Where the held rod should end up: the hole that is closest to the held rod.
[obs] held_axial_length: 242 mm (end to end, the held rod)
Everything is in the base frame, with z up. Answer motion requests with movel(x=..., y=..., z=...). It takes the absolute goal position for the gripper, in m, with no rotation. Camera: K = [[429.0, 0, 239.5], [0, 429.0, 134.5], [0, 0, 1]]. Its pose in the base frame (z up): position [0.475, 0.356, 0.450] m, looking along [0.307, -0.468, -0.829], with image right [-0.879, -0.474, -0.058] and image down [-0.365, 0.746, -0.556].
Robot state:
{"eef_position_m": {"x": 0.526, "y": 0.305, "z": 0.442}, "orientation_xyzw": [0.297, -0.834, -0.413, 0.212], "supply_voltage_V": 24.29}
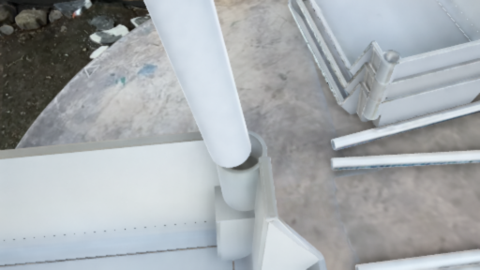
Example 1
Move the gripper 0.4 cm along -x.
movel(x=0.522, y=0.305, z=0.442)
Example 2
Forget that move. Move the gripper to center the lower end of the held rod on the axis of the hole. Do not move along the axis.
movel(x=0.523, y=0.303, z=0.442)
